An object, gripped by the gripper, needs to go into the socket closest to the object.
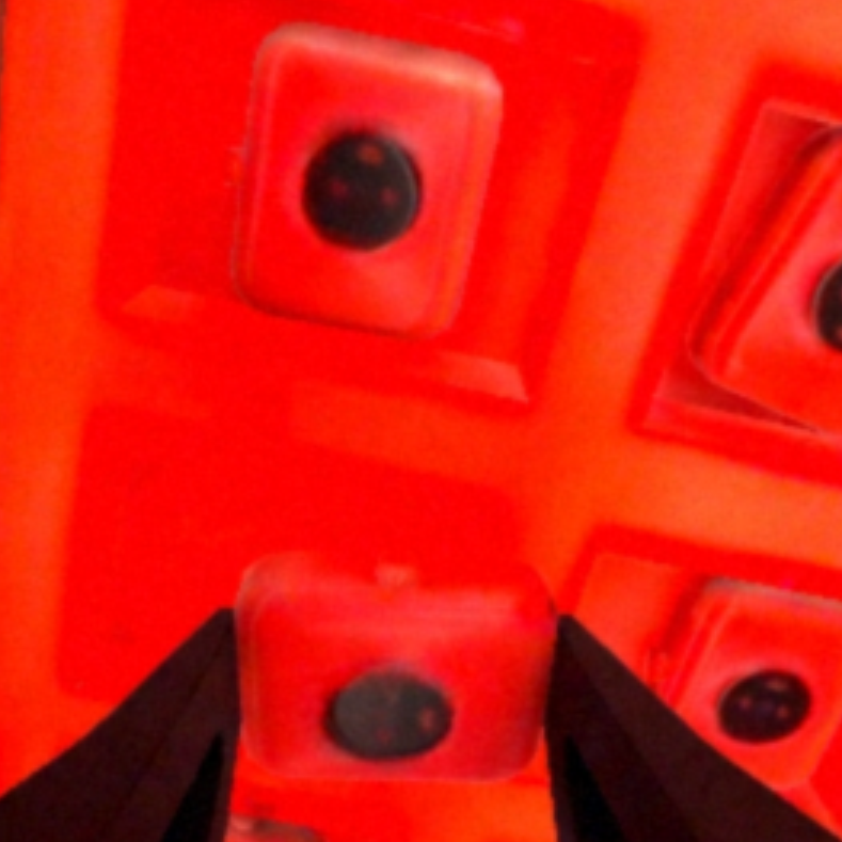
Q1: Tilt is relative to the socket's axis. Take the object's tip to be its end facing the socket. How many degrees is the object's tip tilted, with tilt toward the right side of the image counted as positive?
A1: -2°
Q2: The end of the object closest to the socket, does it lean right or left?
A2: It leans left.
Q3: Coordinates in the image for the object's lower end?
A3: [394, 648]
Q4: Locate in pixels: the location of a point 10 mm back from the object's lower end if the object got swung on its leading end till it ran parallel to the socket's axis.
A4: [391, 702]
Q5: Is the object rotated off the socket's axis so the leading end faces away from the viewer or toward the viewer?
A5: toward
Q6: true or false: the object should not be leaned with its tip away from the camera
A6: false
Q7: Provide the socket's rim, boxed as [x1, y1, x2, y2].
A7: [76, 443, 496, 756]
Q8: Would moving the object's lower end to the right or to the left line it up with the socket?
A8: left
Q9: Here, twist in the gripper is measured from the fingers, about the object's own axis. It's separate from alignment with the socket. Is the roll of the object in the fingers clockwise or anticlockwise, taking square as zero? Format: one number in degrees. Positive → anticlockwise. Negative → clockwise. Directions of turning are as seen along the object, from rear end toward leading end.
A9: -1
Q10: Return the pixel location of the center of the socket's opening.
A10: [276, 612]
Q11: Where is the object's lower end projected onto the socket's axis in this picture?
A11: [254, 693]
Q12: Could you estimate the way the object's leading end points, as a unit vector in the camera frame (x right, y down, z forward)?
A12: [0.00, -0.42, 0.91]
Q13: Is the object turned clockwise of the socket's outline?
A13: No.
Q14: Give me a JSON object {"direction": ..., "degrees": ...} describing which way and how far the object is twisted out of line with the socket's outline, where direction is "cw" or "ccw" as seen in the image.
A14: {"direction": "ccw", "degrees": 11}
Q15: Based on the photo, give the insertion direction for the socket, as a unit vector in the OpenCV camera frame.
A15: [0.02, -0.35, 0.94]
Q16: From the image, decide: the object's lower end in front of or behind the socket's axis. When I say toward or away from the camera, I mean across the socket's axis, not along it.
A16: in front
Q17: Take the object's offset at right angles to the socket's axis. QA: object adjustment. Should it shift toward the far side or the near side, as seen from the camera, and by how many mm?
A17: Far side, 11.3 mm
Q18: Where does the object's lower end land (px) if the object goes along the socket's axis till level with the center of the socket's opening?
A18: [397, 571]
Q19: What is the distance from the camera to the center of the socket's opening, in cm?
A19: 13.9 cm
